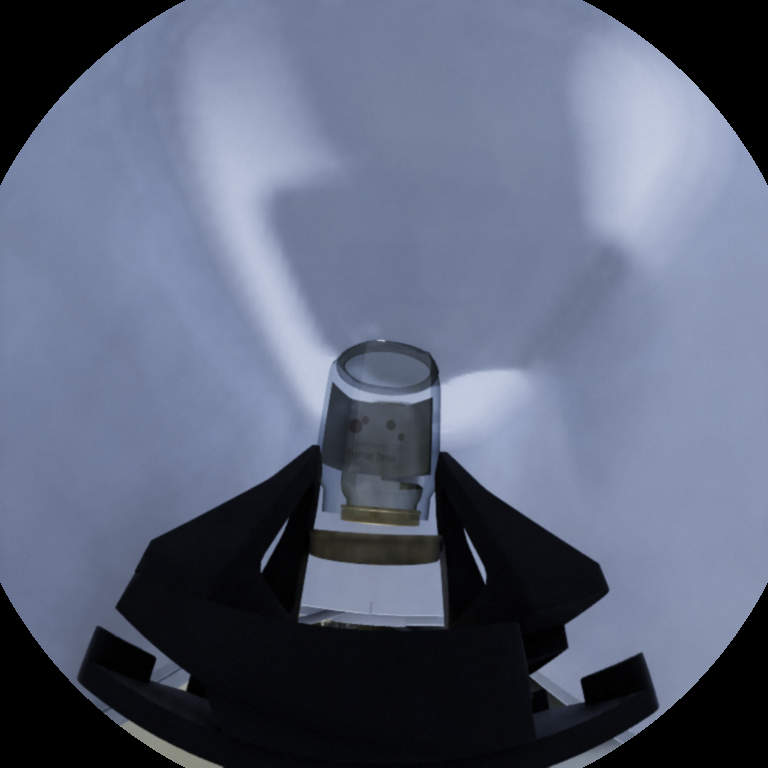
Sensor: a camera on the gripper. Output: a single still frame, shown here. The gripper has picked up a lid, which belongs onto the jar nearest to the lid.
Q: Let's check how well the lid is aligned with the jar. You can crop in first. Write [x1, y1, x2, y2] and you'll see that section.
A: [260, 420, 490, 650]
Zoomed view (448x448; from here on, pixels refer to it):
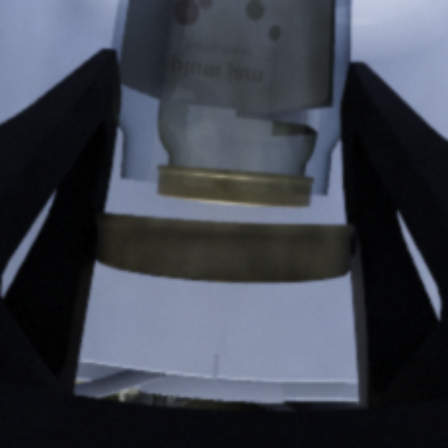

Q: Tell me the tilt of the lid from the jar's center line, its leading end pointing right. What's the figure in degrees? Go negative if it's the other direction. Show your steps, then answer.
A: Leading end at [224, 222]
10 mm back along its center line: [222, 274]
If it were straight, that would be at [220, 273]
The difference has a component of 1.9 px right
At about 5.43 px/mm, that's 1.9 / 5.43 = 0.3 mm
Its tail end leans asin(0.3 / 10) = 2° that way, so its leading end points left
=> -2

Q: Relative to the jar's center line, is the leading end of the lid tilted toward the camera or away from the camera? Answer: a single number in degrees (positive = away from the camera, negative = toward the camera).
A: 4
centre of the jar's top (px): [223, 189]
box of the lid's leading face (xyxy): [96, 211, 354, 225]
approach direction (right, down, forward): [0.08, -0.90, 0.43]
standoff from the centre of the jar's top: 6.4 mm
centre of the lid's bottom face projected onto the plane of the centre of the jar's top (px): [227, 189]
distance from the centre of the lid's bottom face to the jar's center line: 6.6 mm
